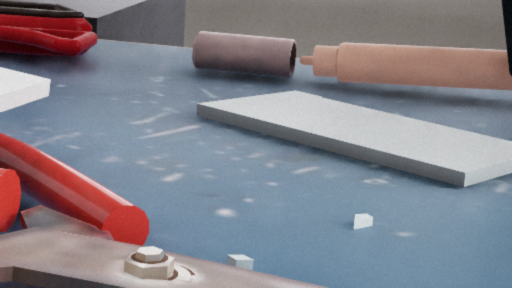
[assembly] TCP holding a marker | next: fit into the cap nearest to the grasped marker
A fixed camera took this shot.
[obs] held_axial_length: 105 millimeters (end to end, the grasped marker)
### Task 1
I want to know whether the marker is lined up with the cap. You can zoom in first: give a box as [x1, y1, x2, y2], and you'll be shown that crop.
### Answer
[260, 0, 400, 140]
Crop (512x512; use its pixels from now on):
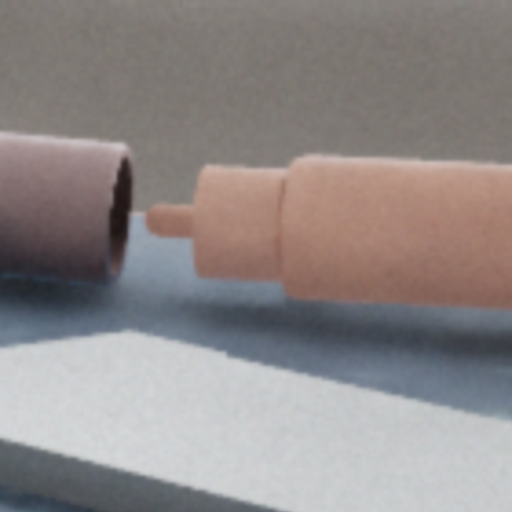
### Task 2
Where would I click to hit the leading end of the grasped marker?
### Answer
[144, 219]
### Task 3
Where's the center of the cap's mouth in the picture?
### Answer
[120, 215]
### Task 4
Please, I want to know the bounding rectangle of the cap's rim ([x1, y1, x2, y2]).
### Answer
[108, 155, 131, 275]
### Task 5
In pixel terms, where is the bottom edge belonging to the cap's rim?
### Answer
[114, 276]
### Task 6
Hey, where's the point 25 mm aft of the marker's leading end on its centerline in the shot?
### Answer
[455, 234]
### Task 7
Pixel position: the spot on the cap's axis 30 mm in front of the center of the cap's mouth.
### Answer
[494, 252]
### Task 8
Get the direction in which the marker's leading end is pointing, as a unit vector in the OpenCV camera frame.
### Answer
[-0.97, -0.07, 0.25]
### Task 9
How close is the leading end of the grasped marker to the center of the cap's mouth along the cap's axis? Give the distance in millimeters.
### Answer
2.0 mm
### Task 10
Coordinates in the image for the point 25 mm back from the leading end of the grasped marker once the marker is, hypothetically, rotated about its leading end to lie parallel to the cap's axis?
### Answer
[456, 250]
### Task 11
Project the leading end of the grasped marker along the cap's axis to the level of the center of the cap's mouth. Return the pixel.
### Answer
[120, 217]
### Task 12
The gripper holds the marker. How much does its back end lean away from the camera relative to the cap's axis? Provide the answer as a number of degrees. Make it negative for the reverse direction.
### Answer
-4
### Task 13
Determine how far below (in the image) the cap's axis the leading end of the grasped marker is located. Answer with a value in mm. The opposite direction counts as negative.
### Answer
0.1
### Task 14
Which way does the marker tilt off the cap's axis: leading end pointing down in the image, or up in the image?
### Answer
down
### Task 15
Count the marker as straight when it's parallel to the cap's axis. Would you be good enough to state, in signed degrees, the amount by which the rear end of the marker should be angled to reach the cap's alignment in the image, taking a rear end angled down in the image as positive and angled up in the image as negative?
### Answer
+3°
